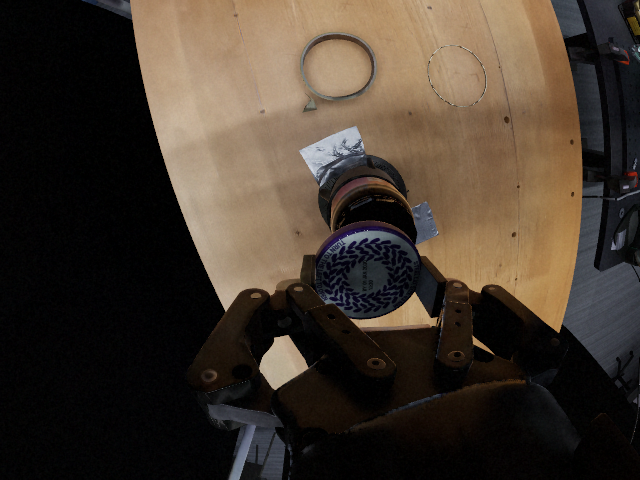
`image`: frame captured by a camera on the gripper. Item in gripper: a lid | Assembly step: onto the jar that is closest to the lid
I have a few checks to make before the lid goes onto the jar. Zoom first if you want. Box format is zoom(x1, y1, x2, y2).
zoom(250, 150, 460, 360)
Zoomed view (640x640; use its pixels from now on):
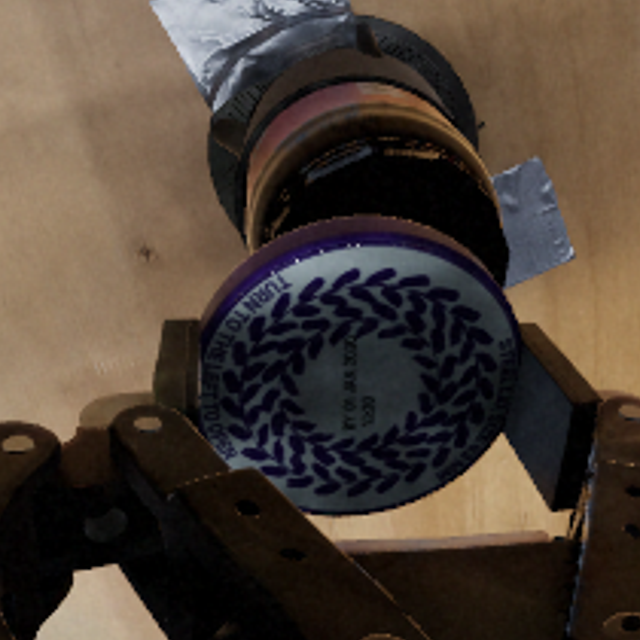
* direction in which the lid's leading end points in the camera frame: [-0.01, -0.45, 0.89]

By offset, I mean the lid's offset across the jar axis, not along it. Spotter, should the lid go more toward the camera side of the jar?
Yes

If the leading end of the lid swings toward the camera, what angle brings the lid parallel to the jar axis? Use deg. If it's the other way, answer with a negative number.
-6.0
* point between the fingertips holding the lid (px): (348, 356)
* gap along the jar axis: 36.8 mm
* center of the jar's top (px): (390, 274)
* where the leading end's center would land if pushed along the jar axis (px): (339, 294)
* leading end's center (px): (353, 365)
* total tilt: 6.3 deg
